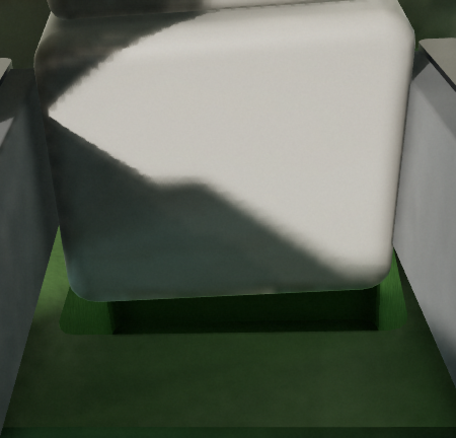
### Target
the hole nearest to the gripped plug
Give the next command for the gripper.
Roll the gripped plug 3.8° clockwise, as seen from its tail end. Then guide it straight in.

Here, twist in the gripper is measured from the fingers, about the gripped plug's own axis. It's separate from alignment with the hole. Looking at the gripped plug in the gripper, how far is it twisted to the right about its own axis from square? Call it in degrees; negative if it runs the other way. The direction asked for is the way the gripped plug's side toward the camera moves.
-0.5
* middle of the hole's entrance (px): [232, 258]
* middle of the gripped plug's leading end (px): [226, 239]
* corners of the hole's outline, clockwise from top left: [94, 203], [381, 194], [411, 330], [54, 335]
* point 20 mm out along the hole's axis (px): [221, 100]
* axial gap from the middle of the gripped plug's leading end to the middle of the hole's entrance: 2 mm
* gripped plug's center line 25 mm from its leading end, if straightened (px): [211, 29]
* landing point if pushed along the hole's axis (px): [227, 256]
